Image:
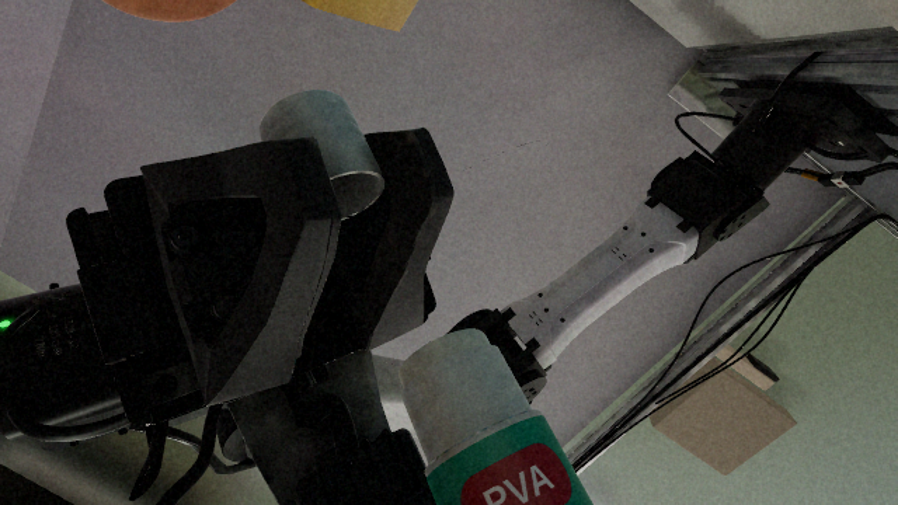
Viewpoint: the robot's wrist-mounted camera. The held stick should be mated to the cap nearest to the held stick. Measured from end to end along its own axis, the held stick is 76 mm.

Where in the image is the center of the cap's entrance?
(340, 199)
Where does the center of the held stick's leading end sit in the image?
(441, 352)
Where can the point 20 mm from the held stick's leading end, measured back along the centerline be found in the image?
(498, 473)
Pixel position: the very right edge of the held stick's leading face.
(483, 332)
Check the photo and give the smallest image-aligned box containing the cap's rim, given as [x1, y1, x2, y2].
[297, 172, 381, 223]
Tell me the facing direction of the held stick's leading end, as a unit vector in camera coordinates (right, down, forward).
[-0.42, -0.76, 0.49]
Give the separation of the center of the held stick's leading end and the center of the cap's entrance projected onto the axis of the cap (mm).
36.8 mm
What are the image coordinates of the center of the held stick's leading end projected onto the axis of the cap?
(417, 368)
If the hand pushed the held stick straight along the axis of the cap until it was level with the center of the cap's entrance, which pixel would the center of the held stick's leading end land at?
(355, 170)
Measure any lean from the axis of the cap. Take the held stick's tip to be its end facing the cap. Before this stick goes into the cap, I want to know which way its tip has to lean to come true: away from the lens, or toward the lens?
Toward the lens
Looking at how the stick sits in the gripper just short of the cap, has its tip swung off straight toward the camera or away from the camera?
Its tip has swung 14° away from the camera.
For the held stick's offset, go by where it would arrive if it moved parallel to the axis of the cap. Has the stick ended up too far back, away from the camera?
No
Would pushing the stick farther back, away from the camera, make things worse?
No
